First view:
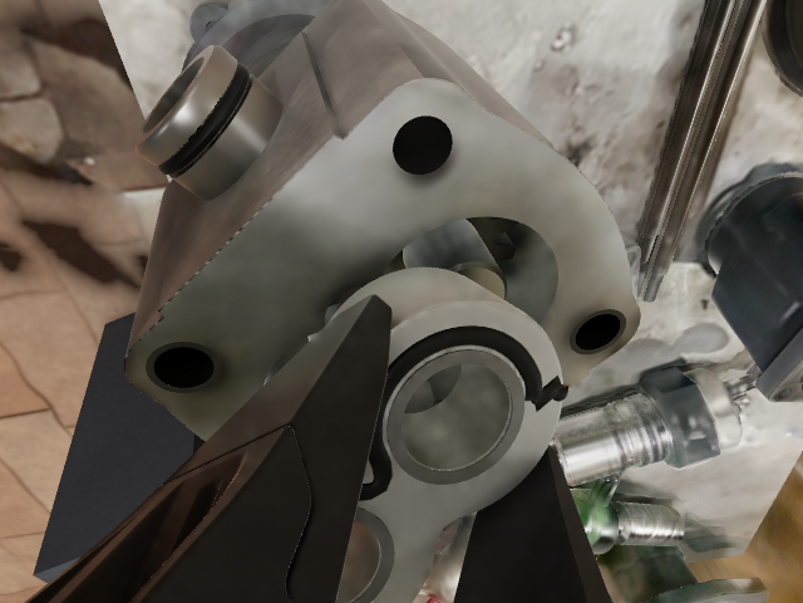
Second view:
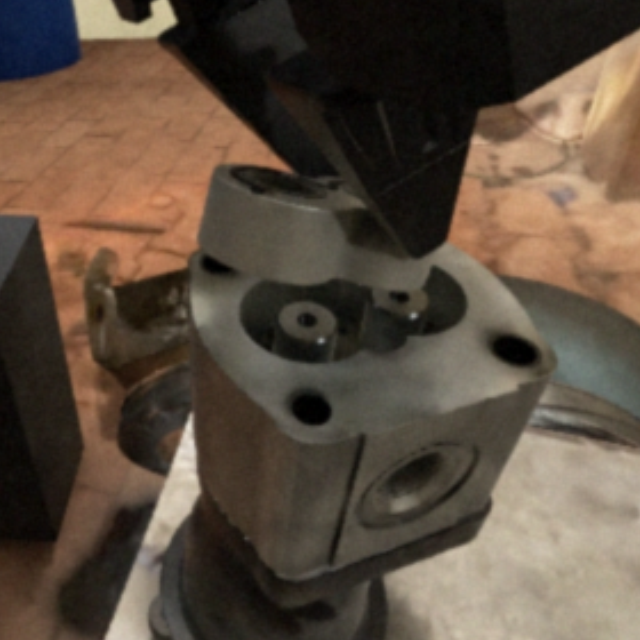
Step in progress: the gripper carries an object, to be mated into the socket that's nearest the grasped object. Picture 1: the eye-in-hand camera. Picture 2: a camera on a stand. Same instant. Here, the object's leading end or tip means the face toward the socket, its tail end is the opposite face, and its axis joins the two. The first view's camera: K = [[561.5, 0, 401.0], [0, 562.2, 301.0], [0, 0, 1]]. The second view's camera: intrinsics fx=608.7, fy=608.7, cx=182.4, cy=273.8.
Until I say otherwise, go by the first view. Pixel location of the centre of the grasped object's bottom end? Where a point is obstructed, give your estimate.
(358, 427)
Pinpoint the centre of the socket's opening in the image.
(408, 349)
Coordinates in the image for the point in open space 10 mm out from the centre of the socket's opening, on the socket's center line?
(419, 381)
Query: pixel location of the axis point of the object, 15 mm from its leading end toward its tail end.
(378, 469)
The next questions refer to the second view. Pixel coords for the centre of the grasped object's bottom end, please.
(312, 259)
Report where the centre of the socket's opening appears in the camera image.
(353, 302)
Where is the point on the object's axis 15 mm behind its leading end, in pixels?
(327, 213)
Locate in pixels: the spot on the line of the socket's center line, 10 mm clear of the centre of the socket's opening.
(357, 278)
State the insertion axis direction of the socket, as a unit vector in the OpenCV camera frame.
[0.02, 0.78, 0.62]
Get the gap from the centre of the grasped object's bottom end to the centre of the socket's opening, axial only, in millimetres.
16.2
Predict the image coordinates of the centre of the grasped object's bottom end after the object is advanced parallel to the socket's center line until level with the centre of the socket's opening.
(306, 299)
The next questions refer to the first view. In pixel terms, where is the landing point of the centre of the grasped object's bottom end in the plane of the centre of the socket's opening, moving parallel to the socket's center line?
(347, 371)
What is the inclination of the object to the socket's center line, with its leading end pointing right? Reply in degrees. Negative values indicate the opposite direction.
-9
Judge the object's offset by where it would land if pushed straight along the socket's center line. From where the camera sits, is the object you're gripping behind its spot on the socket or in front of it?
Behind
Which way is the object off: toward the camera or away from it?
Away from the camera, 1.6 mm.
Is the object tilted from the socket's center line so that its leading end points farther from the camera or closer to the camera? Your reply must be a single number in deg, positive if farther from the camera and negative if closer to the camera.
19
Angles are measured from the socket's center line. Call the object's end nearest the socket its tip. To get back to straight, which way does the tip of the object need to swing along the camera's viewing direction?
Toward the camera
